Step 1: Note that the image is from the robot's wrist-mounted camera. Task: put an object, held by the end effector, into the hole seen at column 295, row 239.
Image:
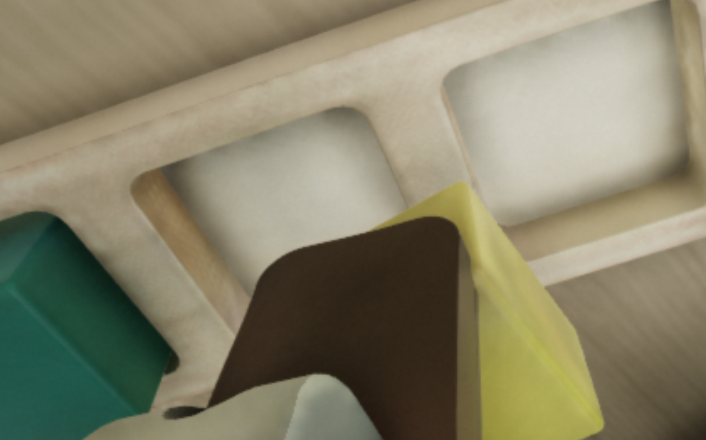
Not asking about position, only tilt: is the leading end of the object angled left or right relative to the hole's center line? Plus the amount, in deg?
1° right
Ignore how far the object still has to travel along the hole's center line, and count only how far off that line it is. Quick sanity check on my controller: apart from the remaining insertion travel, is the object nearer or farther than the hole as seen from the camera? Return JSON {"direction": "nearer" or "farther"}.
{"direction": "nearer"}
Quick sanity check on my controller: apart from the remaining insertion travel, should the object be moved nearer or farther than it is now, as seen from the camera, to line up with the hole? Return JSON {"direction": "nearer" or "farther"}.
{"direction": "farther"}
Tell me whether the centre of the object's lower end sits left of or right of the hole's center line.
right
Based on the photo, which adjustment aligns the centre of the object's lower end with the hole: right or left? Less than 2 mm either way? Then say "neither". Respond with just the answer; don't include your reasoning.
left
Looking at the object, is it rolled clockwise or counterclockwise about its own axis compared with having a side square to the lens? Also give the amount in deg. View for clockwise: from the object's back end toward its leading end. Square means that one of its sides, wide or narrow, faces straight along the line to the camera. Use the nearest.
31° counterclockwise
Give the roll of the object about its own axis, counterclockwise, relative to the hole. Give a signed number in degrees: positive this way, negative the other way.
14
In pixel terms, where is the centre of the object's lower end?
[422, 312]
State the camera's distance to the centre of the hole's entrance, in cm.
11.0 cm
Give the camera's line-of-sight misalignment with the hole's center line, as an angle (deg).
38
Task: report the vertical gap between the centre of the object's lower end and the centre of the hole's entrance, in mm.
23.6
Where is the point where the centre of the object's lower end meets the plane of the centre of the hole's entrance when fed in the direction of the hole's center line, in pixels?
[415, 213]
